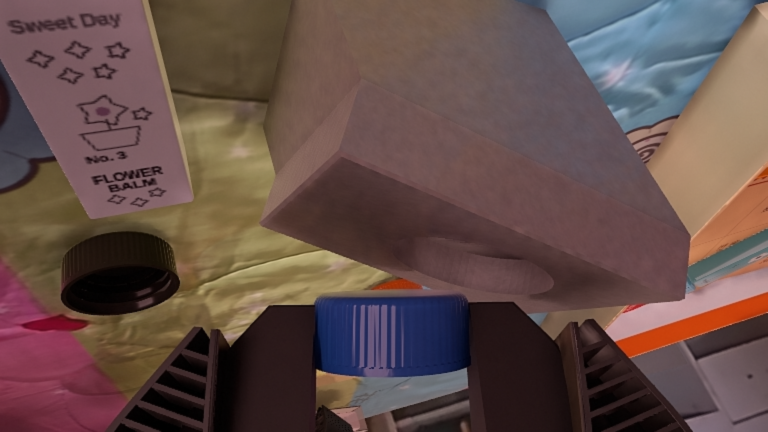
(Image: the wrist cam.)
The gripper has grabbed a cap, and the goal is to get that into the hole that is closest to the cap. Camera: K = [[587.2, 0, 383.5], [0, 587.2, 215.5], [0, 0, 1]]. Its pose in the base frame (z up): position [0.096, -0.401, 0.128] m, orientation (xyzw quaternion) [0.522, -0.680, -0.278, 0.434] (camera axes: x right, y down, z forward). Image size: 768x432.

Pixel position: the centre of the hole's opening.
(469, 268)

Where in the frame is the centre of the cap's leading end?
(390, 292)

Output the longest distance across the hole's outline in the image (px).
166

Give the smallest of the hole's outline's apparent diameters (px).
45

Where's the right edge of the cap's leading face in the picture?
(467, 291)

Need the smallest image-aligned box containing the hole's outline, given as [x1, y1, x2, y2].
[390, 237, 553, 294]

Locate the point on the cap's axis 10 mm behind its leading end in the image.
(391, 342)

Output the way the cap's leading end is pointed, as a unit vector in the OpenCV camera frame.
[-0.02, -1.00, 0.08]

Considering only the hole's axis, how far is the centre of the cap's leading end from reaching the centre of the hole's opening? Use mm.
9.0 mm

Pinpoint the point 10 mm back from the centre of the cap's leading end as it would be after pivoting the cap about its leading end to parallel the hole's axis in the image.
(378, 340)

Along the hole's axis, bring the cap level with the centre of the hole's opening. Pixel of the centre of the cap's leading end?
(401, 251)

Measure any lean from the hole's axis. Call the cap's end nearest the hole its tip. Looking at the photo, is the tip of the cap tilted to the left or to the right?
To the left.

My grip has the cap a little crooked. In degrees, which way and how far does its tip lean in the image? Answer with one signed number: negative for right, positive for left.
15°

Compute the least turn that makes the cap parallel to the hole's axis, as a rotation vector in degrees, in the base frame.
[-13, 13, -10]

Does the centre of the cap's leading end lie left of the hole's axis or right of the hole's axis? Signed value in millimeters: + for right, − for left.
-14.6

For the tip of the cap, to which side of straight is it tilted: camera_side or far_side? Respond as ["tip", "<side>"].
["tip", "camera_side"]

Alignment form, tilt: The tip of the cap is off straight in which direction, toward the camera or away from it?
The tip is off straight by 15° toward the camera.

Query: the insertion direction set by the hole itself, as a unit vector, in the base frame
[0.13, -0.54, -0.83]

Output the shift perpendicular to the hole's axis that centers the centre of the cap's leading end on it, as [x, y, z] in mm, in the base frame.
[-1.5, -12.3, 7.7]
